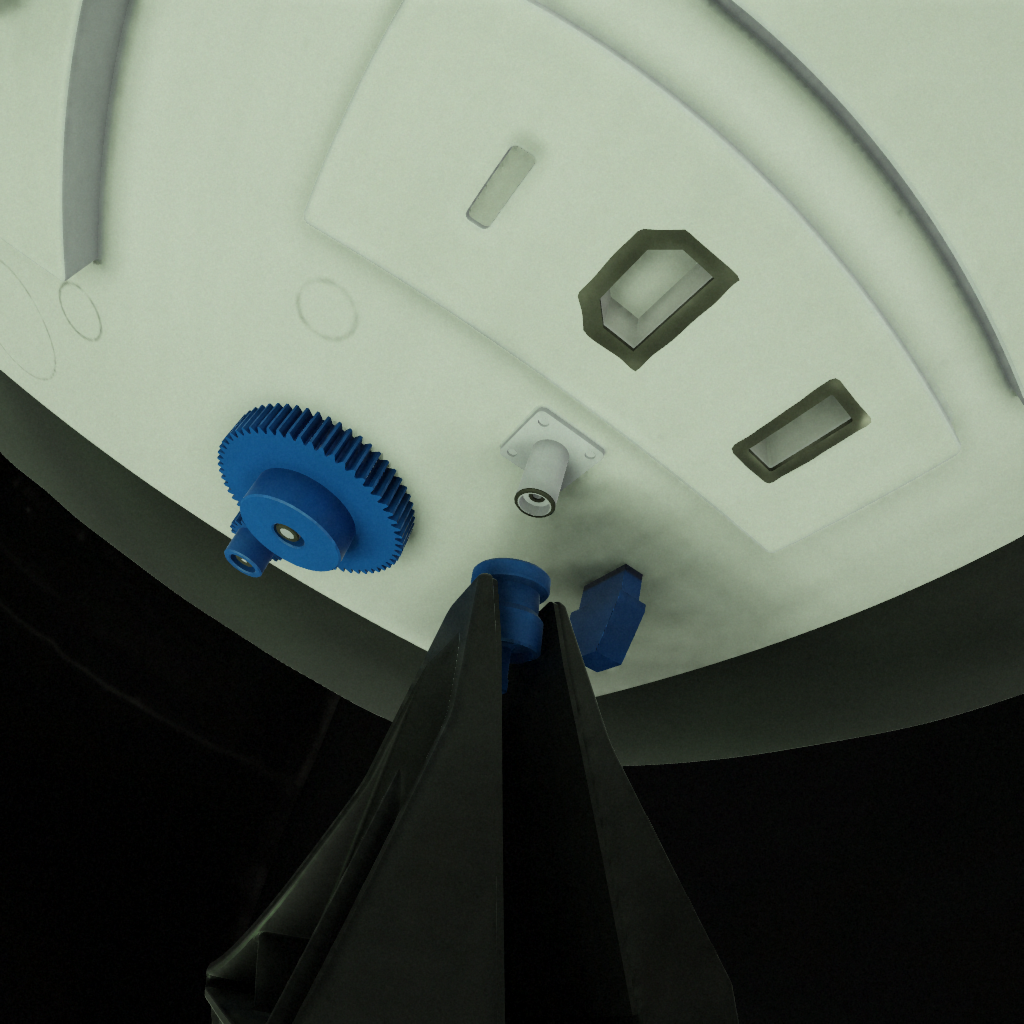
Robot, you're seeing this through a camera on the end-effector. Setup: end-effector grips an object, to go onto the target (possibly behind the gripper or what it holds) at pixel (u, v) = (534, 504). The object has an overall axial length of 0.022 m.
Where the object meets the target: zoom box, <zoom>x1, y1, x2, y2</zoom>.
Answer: <zoom>350, 380, 630, 660</zoom>
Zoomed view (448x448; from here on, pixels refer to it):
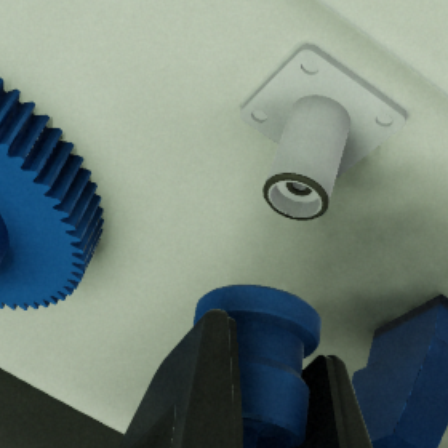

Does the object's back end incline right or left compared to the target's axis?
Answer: Right

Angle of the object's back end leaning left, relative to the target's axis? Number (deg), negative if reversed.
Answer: -8.5

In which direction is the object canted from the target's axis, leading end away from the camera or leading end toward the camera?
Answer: Toward

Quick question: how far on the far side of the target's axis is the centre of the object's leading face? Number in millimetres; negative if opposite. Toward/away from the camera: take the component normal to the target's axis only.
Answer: 4

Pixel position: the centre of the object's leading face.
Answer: (259, 312)

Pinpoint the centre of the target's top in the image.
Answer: (294, 199)

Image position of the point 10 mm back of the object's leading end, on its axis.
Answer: (247, 392)

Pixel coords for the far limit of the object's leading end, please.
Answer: (250, 337)

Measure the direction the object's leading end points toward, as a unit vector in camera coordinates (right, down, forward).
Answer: [0.13, -0.83, 0.55]

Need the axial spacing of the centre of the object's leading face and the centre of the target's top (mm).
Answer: 15 mm

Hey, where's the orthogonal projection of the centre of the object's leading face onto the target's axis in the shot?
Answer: (264, 296)
